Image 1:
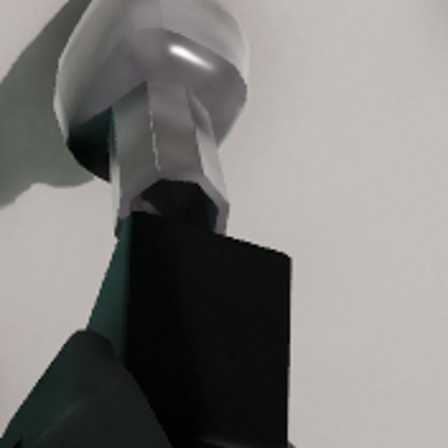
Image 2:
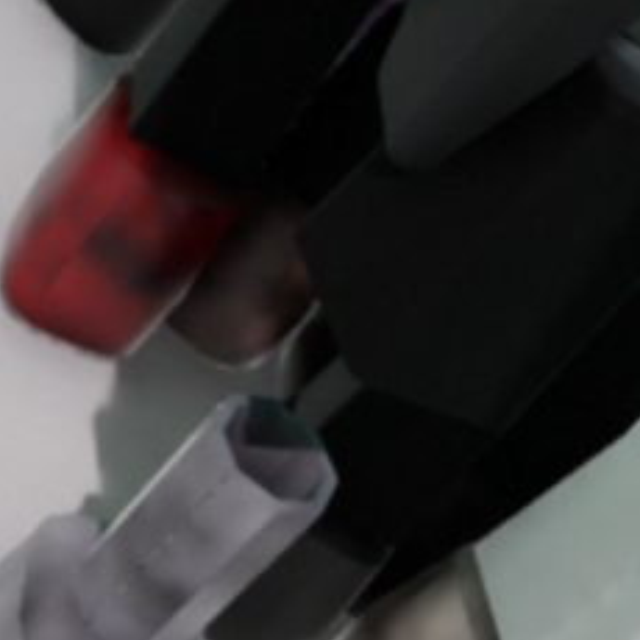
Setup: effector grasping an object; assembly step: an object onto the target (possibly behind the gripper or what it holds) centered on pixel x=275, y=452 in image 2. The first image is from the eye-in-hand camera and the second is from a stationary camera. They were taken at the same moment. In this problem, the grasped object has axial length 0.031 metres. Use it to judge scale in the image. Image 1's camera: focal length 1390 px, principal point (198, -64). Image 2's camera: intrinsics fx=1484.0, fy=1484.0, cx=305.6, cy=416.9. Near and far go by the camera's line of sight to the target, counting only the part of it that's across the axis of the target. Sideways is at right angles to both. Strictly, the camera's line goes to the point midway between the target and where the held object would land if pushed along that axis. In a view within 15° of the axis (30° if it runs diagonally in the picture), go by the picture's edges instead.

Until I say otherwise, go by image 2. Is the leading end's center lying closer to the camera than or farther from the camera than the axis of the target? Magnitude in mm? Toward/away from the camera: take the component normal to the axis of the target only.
Closer, 0.4 mm

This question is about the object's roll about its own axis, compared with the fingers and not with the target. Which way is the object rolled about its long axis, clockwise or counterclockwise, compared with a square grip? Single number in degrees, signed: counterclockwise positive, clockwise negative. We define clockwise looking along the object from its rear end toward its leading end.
+15

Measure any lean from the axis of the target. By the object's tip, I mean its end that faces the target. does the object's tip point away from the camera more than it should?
no

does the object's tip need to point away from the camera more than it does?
yes
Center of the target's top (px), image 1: (172, 220)
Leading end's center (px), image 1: (186, 302)
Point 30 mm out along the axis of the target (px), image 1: (192, 357)
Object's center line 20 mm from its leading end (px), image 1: (182, 420)
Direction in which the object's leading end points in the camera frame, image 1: [0.01, -0.34, 0.94]
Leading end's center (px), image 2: (398, 330)
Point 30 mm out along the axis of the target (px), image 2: (465, 255)
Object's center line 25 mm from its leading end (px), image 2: (590, 131)
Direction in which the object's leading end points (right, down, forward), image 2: [-0.61, 0.63, 0.48]
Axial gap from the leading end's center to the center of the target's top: 20.0 mm
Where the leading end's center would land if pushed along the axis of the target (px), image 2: (276, 457)
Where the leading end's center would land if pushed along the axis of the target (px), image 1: (173, 216)
